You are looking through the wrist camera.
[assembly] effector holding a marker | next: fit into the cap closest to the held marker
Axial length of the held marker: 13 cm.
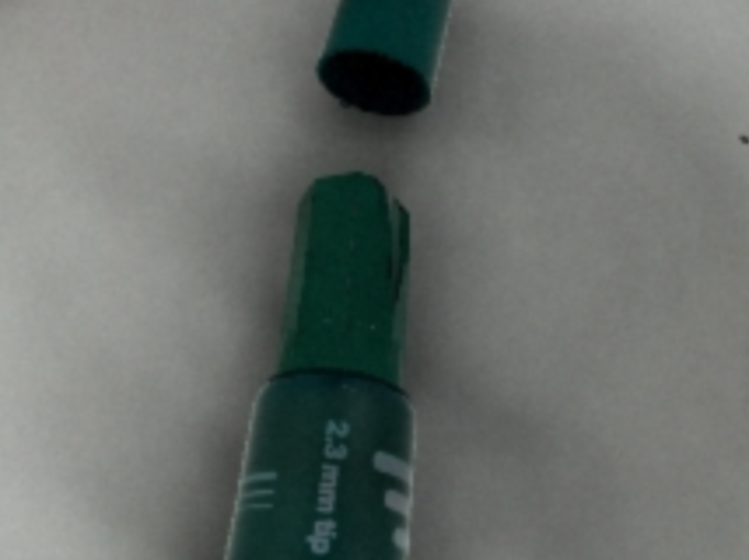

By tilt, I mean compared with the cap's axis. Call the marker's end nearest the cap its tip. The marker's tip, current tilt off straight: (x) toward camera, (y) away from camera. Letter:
y
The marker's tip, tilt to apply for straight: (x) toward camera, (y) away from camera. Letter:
x
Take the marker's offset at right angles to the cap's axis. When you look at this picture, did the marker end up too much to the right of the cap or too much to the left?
right
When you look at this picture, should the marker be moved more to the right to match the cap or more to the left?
left
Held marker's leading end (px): (355, 206)
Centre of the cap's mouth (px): (372, 84)
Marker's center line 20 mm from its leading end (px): (343, 335)
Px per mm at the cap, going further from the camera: 3.4
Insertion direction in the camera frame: [0.31, -0.94, 0.12]
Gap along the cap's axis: 20.1 mm
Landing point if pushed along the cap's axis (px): (388, 88)
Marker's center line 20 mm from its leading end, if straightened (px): (314, 341)
